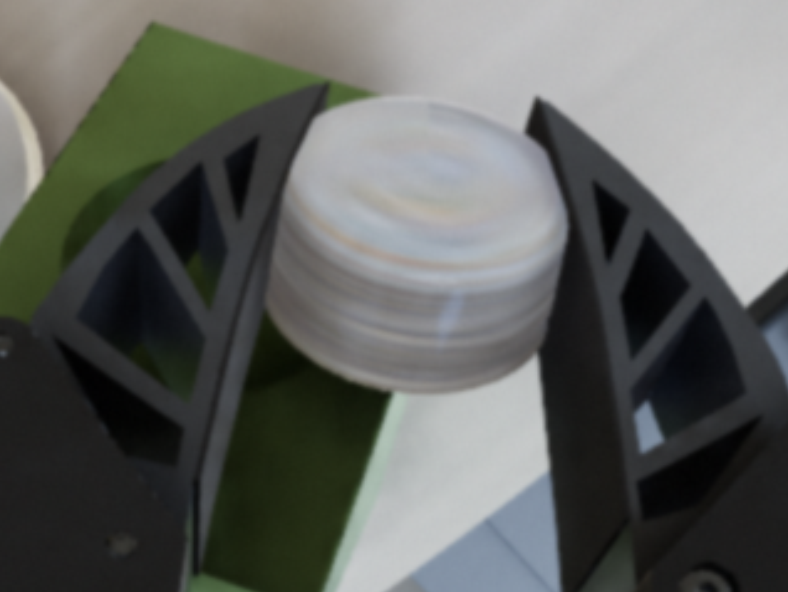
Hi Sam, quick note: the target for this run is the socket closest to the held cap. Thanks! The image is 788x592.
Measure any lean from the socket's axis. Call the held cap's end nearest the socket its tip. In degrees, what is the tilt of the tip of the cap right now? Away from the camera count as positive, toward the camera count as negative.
-12°
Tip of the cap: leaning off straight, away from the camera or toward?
Toward
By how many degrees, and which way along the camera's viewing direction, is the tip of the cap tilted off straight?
12° toward the camera
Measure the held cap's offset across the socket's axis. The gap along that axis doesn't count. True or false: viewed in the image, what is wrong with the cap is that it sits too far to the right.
True
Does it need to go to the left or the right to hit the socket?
left
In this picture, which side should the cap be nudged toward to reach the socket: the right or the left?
It should be nudged toward the left.
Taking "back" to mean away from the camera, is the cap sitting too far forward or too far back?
too far forward
